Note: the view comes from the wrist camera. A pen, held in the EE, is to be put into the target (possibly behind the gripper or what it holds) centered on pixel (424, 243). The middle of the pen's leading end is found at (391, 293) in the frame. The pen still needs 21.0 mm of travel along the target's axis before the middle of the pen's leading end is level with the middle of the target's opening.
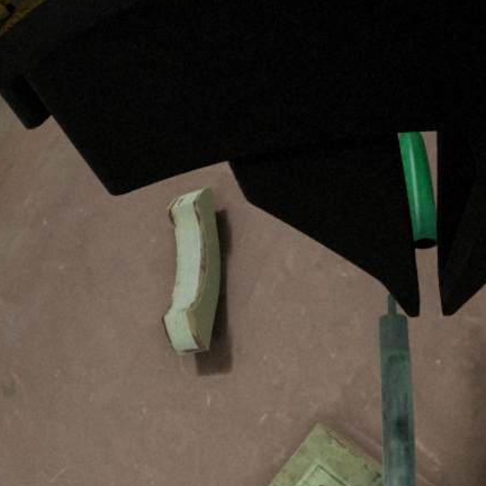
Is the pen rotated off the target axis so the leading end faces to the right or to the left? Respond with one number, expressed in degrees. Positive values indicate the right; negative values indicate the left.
-0.4

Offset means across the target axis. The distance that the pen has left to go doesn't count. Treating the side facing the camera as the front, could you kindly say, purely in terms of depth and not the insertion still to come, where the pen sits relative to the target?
In front of it

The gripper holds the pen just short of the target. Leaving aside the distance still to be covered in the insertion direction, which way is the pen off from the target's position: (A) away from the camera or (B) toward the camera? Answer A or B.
B

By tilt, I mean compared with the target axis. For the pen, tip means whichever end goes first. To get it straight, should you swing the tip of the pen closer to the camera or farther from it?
closer

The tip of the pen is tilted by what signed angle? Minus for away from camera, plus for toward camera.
-10.6°

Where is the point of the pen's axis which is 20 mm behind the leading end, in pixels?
(395, 369)

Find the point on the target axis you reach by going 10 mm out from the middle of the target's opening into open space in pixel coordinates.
(427, 273)

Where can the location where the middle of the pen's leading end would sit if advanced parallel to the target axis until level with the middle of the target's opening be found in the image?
(385, 220)

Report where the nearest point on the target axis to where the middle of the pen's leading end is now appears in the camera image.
(430, 308)
